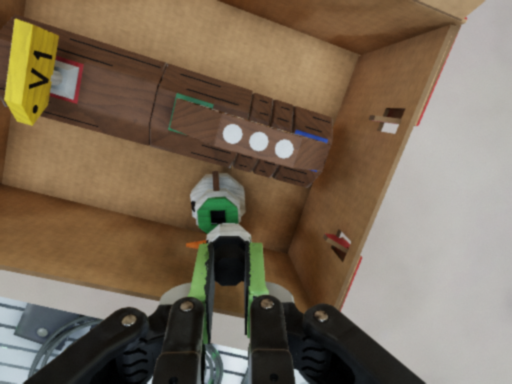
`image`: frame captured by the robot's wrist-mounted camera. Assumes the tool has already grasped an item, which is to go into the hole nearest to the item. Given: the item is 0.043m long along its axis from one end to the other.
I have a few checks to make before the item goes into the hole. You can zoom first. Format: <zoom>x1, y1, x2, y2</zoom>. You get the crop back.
<zoom>160, 170, 260, 270</zoom>
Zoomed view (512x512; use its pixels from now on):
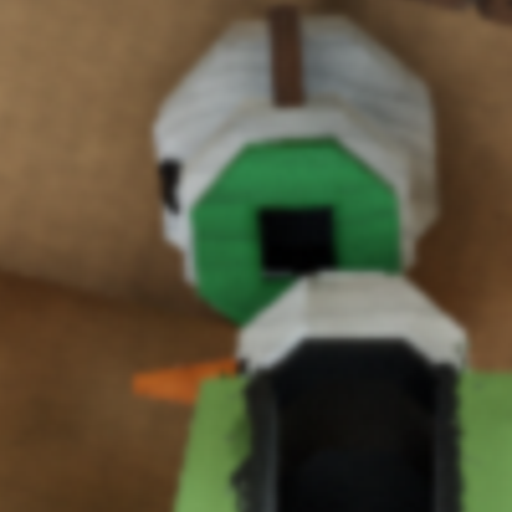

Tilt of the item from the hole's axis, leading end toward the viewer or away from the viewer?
Toward

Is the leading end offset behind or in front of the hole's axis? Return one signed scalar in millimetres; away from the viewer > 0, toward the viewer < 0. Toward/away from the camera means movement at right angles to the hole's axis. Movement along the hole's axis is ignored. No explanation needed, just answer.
3.3

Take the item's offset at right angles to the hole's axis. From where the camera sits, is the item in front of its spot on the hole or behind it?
behind

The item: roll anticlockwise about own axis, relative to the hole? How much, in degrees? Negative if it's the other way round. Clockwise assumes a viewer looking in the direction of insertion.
-5
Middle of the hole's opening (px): (297, 246)
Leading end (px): (351, 290)
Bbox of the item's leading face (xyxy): [322, 265, 380, 314]
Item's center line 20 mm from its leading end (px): (352, 386)
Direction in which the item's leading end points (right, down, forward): [-0.08, -0.42, 0.91]
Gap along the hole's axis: 6.5 mm
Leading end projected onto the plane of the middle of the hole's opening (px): (349, 270)
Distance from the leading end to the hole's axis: 7.1 mm
